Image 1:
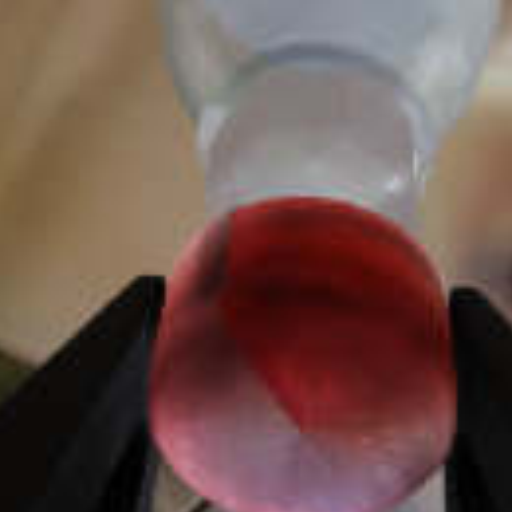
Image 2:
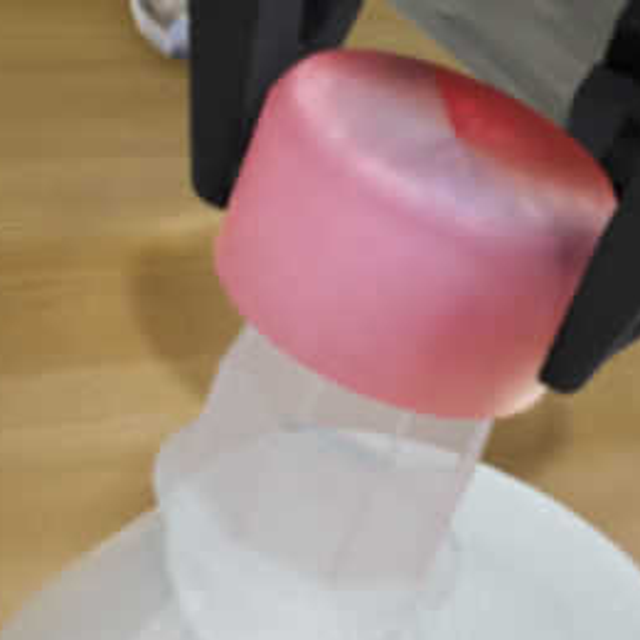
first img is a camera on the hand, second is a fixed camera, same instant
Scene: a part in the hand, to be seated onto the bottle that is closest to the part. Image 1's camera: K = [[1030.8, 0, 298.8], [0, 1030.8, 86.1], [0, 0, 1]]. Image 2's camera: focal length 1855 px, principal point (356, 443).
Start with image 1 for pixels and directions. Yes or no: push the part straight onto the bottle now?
No. Move the part 4.7 mm nearer to the camera. Then guide it straight on.
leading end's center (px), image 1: (306, 312)
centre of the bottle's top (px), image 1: (311, 216)
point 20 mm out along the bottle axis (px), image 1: (304, 333)
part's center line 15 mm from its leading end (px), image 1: (303, 414)
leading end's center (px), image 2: (385, 305)
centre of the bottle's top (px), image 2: (359, 390)
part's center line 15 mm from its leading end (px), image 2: (449, 159)
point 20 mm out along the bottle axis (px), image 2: (436, 208)
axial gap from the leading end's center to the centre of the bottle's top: 11.7 mm
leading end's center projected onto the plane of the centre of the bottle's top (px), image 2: (341, 410)
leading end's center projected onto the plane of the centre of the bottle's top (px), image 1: (310, 247)
